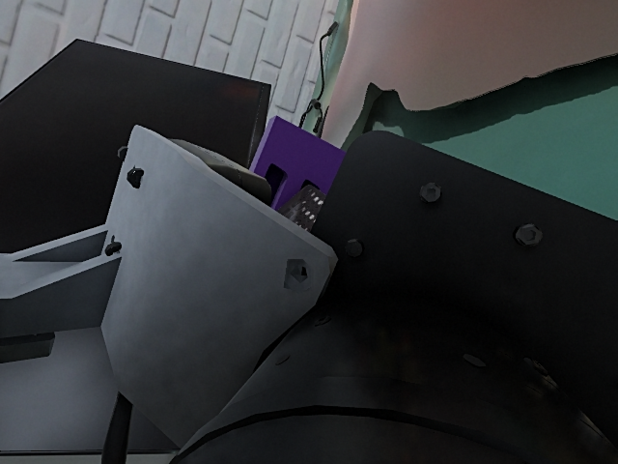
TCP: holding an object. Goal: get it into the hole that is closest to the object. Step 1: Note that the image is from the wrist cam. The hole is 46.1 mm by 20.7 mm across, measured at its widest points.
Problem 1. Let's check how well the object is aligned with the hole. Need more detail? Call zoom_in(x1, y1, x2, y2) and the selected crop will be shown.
zoom_in(250, 150, 350, 250)
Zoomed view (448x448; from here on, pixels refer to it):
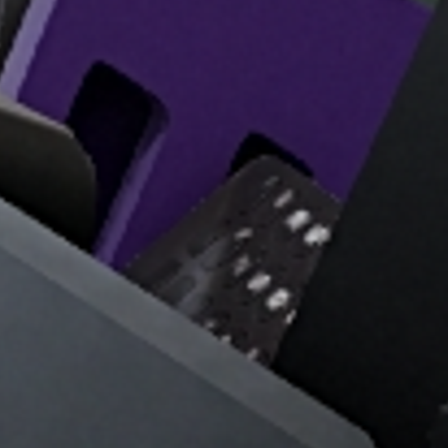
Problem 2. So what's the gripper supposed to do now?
Tilt the object's tail end 8.0 degrees to the left and 8.5 degrees toward the top of the picture, pivoting on its leading end. Roll it 27.5 degrees anticlockwise, as seen from its tail end. Shift the object 10.4 mm to the right and 1.4 mm toward the bottom of the picture. Then guide it straight in.
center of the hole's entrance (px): [245, 241]
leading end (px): [206, 242]
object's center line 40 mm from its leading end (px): [281, 312]
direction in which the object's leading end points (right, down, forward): [-0.40, -0.42, 0.82]
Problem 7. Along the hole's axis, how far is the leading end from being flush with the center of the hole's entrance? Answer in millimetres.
Hard to tell at this size: roughly 0 to 10 mm. A closer look would settle it.
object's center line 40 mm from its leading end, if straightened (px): [254, 285]
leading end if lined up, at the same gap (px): [252, 246]
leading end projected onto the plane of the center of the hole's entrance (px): [200, 237]
